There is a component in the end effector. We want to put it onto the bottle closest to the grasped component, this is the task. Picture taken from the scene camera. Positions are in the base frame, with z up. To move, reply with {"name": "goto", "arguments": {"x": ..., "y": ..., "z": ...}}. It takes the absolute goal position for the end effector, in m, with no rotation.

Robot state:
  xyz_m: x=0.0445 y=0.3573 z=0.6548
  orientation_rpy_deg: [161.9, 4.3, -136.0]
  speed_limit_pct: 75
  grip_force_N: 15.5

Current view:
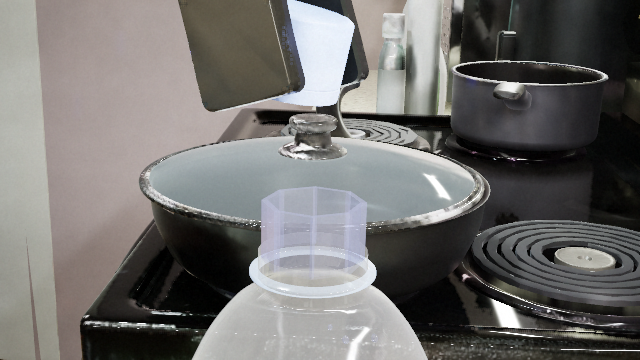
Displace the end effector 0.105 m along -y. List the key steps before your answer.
Now at x=0.0445 y=0.3573 z=0.6548
Move by x=0.0000 y=-0.1050 z=0.0000
x: 0.0445 + 0.0000 = 0.0445
y: 0.3573 - 0.1050 = 0.2523
z: 0.6548 + 0.0000 = 0.6548
Answer: {"name": "goto", "arguments": {"x": 0.0445, "y": 0.2523, "z": 0.6548}}
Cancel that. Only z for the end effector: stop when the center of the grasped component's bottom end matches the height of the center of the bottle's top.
{"name": "goto", "arguments": {"x": 0.0445, "y": 0.3573, "z": 0.6280}}
